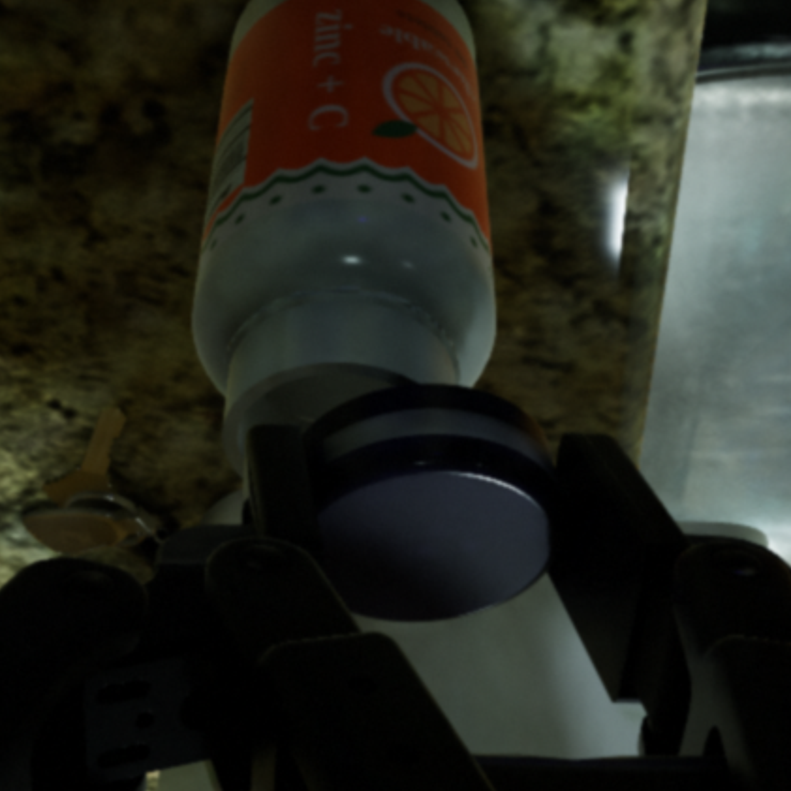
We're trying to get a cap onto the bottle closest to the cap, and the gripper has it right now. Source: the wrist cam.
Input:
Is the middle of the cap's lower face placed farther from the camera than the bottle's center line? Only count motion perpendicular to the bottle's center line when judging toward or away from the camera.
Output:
Yes
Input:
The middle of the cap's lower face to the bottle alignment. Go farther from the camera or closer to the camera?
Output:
Closer
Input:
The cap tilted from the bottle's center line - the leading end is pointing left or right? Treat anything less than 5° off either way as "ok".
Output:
ok
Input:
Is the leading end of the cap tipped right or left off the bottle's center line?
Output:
Left
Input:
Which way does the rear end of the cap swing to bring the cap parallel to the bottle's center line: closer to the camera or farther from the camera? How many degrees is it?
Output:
Farther, 1.0°
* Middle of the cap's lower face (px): [416, 473]
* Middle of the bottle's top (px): [338, 443]
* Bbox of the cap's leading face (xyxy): [283, 381, 550, 550]
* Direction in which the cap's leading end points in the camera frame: [0.01, -0.77, 0.64]
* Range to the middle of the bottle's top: 18.4 cm
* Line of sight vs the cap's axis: 50.7°
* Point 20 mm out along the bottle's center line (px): [334, 550]
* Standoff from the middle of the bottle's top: 4.9 mm
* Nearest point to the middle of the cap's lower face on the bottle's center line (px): [337, 468]
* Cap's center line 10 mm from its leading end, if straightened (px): [417, 527]
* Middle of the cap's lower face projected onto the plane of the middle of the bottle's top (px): [415, 448]
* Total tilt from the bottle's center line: 3.9°
